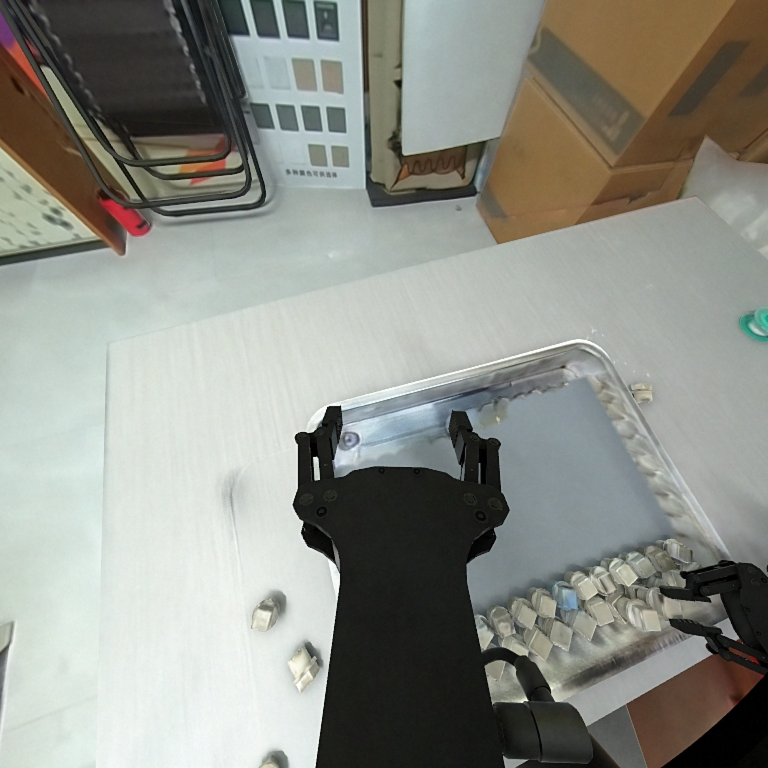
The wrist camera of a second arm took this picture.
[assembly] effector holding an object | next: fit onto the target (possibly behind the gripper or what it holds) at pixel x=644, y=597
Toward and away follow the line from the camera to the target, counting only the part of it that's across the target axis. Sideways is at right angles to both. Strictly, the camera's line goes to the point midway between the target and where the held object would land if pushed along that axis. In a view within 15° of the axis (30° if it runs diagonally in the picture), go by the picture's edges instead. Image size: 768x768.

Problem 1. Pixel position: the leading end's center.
[645, 597]
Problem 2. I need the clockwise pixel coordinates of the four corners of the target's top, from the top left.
[633, 587], [649, 586], [655, 606], [640, 608]
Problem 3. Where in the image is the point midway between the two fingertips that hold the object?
[666, 607]
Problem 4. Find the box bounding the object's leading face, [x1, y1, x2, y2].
[636, 586, 654, 609]
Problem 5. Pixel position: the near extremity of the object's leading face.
[636, 594]
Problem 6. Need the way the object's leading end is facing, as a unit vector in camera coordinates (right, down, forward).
[-0.03, 0.39, 0.92]
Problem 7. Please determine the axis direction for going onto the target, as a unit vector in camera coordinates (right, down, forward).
[-0.03, 0.37, 0.93]
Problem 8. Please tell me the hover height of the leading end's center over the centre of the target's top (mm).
3.5 mm
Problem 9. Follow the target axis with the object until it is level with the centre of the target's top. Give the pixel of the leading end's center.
[642, 596]
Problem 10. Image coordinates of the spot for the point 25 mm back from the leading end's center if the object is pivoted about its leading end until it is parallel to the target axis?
[669, 607]
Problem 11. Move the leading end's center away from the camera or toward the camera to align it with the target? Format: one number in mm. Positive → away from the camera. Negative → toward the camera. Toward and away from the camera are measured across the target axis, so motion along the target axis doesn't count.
2.3
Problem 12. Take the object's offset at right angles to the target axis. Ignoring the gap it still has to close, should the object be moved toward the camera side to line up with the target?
No
